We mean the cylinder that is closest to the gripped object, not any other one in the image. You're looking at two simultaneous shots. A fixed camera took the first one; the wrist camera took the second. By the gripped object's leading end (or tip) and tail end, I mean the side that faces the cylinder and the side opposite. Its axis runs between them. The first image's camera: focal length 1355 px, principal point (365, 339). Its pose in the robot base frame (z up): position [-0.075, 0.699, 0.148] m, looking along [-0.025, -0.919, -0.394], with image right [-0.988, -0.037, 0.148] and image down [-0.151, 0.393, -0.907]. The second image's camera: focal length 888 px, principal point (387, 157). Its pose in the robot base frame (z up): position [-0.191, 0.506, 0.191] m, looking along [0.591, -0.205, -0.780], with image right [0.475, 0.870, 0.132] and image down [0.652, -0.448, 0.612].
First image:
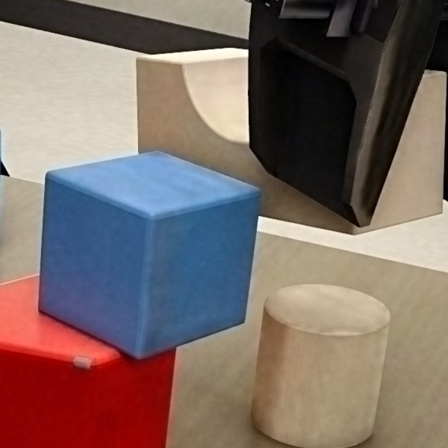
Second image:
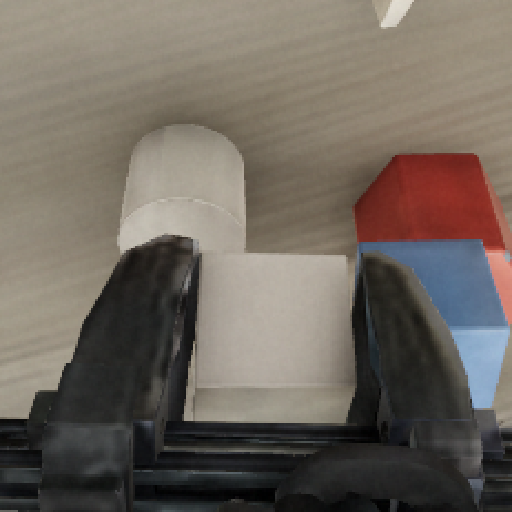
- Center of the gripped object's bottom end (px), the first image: (286, 202)
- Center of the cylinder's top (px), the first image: (327, 307)
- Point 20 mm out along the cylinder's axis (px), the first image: (339, 225)
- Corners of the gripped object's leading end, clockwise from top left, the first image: (137, 191), (231, 174), (444, 213), (354, 236)
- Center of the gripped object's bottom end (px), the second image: (262, 336)
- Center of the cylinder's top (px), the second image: (182, 244)
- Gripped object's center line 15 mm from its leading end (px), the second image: (262, 398)
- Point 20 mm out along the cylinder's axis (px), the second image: (178, 305)
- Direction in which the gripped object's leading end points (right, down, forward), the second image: [-0.10, -0.74, 0.67]
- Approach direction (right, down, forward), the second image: [-0.13, -0.61, 0.78]
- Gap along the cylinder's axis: 28.2 mm
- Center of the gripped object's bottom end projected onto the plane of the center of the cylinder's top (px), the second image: (259, 248)
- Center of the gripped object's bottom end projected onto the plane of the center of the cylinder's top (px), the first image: (270, 323)
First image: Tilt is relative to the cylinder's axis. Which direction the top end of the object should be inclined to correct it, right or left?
It should be inclined to the right.
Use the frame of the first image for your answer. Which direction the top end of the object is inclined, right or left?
It is inclined to the left.
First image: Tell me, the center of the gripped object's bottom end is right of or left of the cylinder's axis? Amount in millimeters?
Left, 12.2 mm
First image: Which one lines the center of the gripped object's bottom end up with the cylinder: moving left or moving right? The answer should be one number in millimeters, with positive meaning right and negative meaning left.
12.2
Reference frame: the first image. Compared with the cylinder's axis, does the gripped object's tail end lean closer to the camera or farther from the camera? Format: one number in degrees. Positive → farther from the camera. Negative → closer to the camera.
6
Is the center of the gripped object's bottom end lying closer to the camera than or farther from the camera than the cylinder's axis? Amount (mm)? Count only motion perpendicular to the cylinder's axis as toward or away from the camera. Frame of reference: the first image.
Closer, 13.9 mm
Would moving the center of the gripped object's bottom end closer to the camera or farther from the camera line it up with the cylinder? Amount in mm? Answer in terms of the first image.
Farther, 13.9 mm
